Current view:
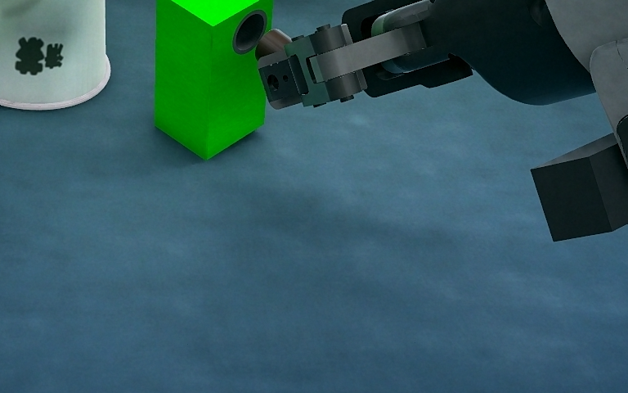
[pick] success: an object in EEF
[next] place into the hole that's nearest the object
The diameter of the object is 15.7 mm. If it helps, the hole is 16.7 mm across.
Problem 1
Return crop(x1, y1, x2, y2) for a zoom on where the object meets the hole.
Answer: crop(220, 0, 320, 100)
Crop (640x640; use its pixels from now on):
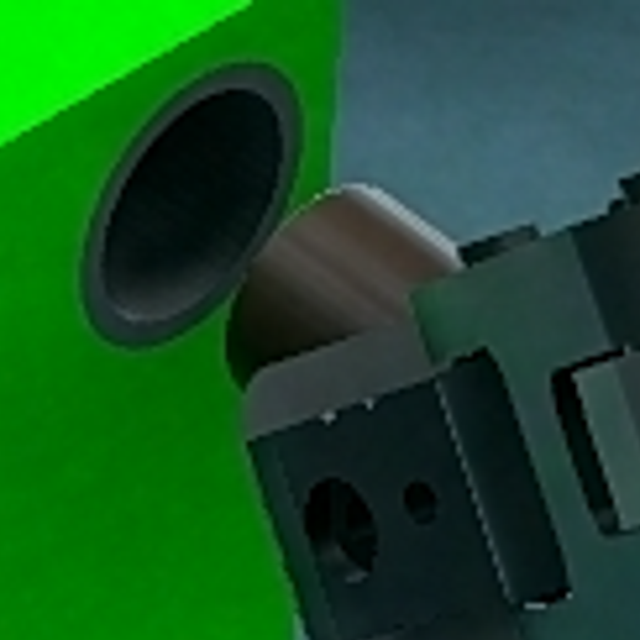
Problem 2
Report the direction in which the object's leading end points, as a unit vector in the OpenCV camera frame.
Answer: [-0.68, -0.52, 0.51]
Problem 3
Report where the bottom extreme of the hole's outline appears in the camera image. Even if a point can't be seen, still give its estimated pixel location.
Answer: (123, 316)
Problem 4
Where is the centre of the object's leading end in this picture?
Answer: (313, 292)
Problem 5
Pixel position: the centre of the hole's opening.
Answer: (192, 205)
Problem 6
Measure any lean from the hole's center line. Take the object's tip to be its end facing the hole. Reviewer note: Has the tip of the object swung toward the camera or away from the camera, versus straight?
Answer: The tip has swung 4° away from the camera.
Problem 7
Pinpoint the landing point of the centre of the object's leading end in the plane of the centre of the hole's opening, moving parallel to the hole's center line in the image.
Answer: (192, 216)
